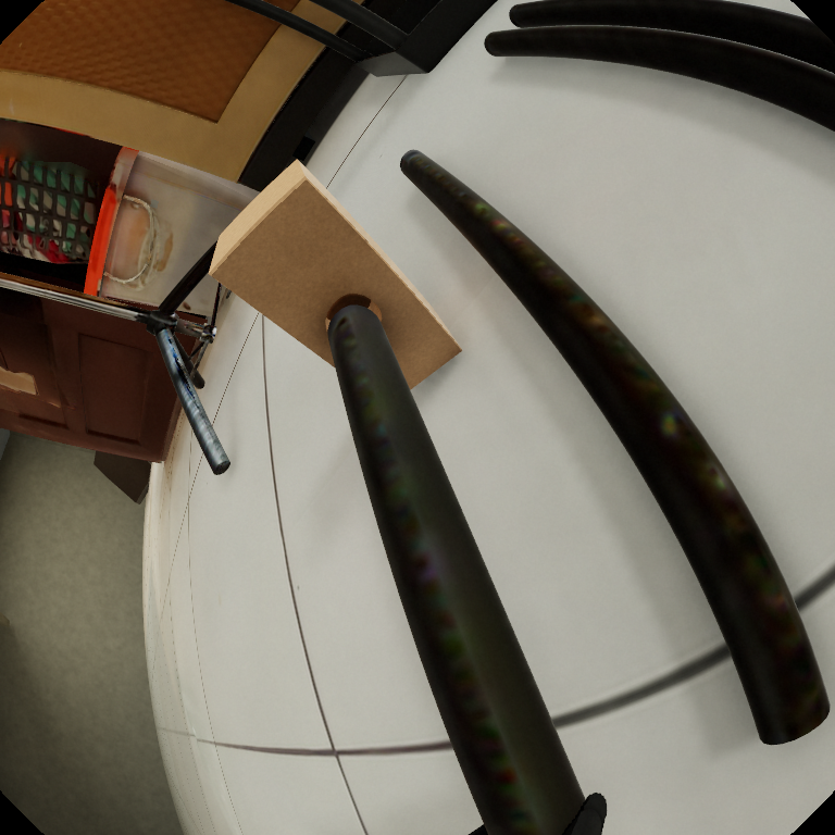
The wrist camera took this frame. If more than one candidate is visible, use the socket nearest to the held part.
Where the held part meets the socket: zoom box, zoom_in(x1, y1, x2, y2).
zoom_in(270, 230, 510, 470)
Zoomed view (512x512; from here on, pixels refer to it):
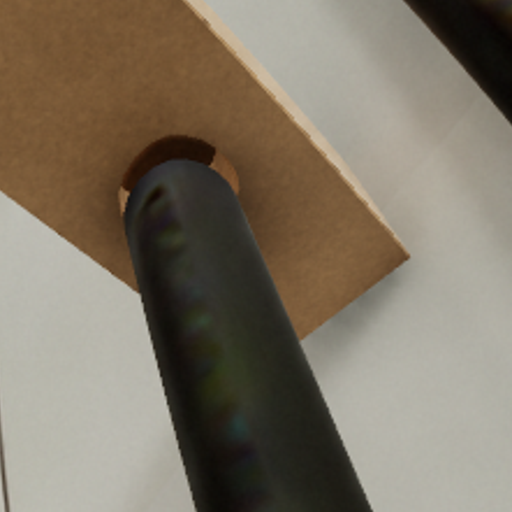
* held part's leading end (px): [178, 211]
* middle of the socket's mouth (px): [176, 191]
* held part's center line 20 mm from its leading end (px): [206, 293]
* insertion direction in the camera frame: [-0.33, -0.71, 0.63]
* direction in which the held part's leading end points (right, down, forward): [-0.30, -0.72, 0.63]
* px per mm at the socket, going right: 6.7
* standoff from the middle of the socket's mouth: 1.1 mm
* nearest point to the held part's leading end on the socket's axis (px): [178, 195]
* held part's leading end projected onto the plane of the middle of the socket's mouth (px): [177, 206]

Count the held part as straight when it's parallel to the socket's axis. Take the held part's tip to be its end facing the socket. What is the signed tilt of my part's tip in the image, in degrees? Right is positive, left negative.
2°

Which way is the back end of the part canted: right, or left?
It's canted left.

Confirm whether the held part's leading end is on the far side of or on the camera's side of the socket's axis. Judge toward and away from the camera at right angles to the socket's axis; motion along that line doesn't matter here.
far side
